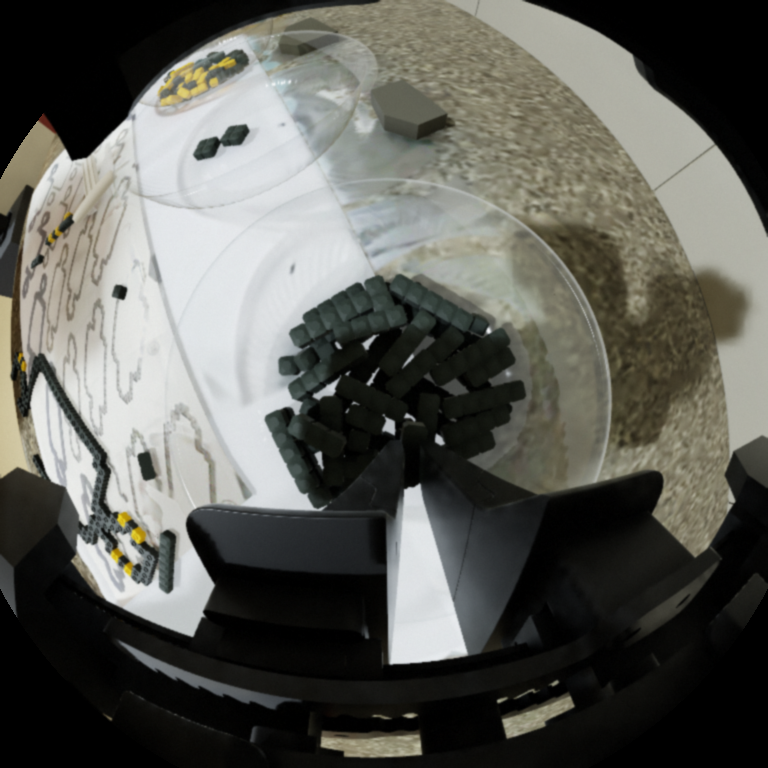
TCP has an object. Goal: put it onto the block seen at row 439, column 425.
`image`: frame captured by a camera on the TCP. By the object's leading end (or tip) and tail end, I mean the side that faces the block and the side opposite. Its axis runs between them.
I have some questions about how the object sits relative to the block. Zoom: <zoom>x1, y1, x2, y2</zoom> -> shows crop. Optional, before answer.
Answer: <zoom>290, 360, 470, 540</zoom>
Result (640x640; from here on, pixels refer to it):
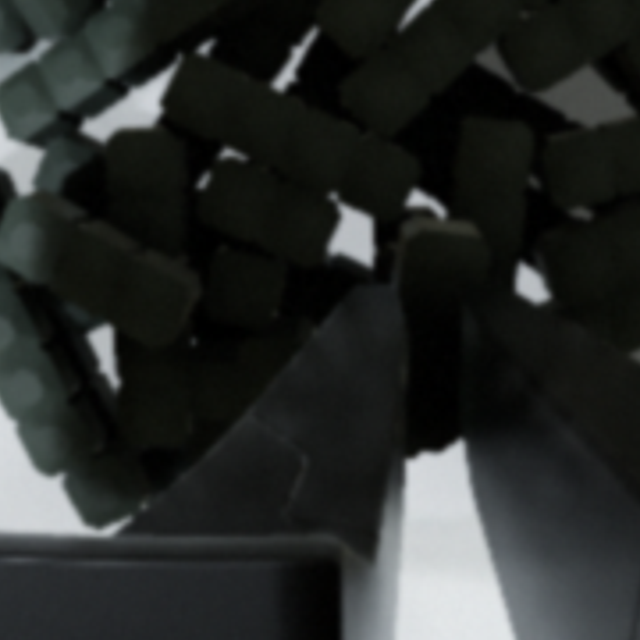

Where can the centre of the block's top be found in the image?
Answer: x=480, y=284

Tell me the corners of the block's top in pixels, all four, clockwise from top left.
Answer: x=463, y=115, x=538, y=124, x=495, y=443, x=422, y=437

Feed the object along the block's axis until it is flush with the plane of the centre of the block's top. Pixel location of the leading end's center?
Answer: x=416, y=306

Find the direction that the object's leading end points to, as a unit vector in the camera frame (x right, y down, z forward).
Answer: [-0.03, -0.09, 1.00]

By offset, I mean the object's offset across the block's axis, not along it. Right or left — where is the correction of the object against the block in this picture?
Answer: Right

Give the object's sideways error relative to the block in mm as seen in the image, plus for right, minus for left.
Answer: -7 mm

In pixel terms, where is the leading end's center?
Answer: x=424, y=325

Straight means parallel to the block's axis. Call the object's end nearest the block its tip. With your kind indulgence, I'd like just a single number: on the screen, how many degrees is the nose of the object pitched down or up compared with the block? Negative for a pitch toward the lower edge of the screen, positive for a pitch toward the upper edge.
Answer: +6°

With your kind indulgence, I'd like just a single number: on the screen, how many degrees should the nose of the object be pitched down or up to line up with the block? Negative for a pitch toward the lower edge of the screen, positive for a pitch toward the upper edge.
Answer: -6°

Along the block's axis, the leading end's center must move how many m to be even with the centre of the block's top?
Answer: Unclear when looking along the axis: roughly 0.003 to 0.016 m. A look from the side would settle it.

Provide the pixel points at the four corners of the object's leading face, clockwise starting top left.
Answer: x=402, y=213, x=483, y=224, x=444, y=430, x=366, y=421

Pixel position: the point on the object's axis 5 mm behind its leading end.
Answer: x=429, y=341

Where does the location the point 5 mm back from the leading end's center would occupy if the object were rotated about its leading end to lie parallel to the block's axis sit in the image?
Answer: x=428, y=336

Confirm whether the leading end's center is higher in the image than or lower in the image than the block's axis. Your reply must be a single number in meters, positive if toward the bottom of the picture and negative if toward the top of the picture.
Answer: +0.002

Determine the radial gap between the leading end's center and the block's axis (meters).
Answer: 0.008 m
